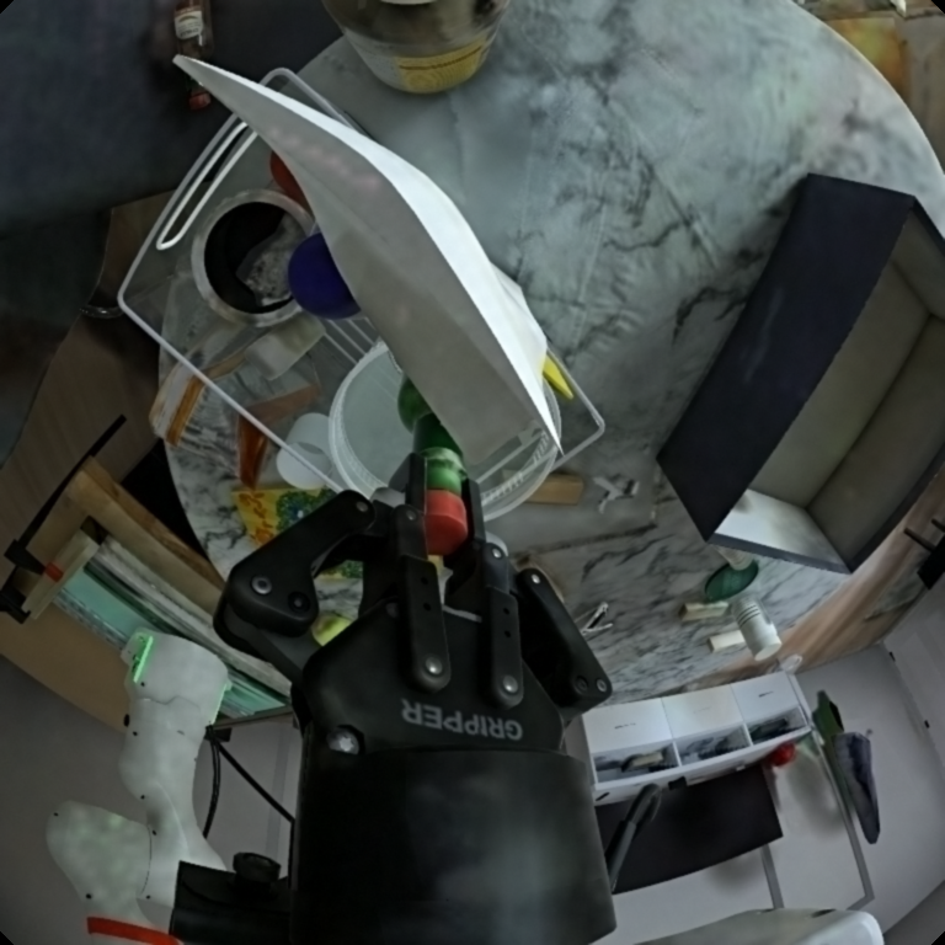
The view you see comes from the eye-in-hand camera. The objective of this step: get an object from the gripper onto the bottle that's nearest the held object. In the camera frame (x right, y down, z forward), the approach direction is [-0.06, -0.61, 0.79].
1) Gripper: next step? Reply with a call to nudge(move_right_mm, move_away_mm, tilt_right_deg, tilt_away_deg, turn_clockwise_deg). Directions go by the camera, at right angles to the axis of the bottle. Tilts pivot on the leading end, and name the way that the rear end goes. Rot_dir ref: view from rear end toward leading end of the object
nudge(0.3, 1.6, 0, 0, 0)
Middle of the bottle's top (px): (436, 507)
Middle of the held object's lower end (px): (436, 510)
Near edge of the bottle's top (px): (436, 488)
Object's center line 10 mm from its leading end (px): (436, 528)
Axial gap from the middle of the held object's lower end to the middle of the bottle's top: 4.1 mm
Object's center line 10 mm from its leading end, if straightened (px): (436, 528)
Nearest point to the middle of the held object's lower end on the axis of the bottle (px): (436, 513)
